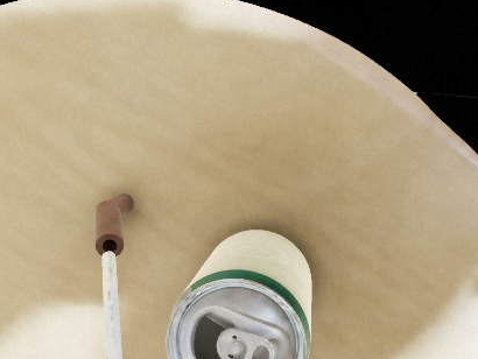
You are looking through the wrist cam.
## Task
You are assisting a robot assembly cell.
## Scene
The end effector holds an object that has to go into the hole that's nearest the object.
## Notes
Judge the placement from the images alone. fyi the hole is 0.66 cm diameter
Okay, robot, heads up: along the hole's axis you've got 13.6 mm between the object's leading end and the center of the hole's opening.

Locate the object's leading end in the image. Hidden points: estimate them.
(108,257)
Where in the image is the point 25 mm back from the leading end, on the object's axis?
(110,288)
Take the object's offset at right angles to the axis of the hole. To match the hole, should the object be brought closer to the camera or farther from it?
Farther
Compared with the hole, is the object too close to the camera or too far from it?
Too close
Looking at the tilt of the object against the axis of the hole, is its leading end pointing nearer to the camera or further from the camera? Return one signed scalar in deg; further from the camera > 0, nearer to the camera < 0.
-0.3
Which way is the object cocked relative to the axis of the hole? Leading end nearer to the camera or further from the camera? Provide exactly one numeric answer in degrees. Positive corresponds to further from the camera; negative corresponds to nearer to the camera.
-0.3
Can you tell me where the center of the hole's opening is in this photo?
(109,245)
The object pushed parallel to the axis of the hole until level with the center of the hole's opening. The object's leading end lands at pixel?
(107,242)
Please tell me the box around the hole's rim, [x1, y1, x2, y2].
[102, 239, 117, 252]
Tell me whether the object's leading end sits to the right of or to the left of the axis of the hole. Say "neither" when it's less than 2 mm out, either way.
neither
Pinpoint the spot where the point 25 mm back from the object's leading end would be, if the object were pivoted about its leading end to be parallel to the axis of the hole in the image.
(110,288)
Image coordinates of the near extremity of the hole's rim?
(109,239)
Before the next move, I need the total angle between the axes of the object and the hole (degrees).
0.5°
